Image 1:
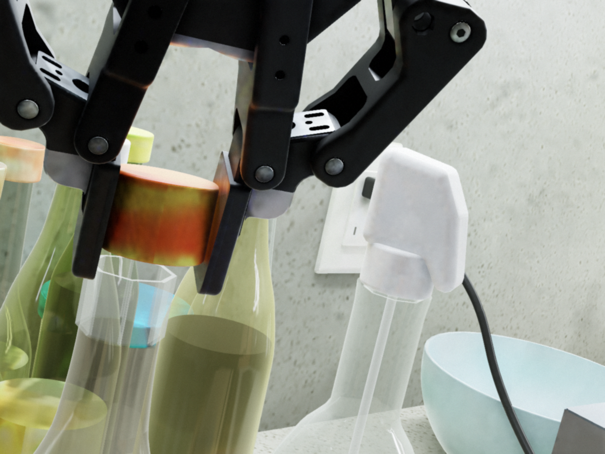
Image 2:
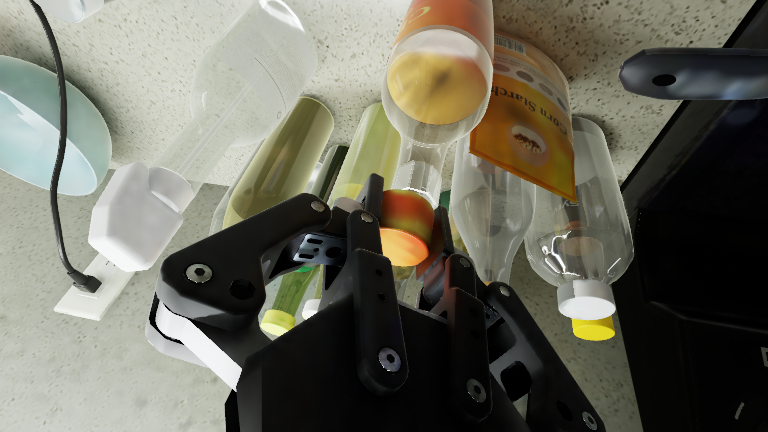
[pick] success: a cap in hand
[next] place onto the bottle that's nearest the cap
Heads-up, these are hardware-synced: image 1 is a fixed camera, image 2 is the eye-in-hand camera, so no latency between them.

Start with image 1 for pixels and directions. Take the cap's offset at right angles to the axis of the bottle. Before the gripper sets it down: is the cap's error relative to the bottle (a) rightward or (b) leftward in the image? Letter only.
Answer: a
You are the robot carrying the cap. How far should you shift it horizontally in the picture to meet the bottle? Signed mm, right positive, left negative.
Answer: -4.2 mm
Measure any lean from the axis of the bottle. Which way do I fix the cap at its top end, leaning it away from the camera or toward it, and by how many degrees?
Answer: Toward the camera, 2°
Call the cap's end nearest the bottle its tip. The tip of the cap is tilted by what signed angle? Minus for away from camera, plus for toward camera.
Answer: +2°
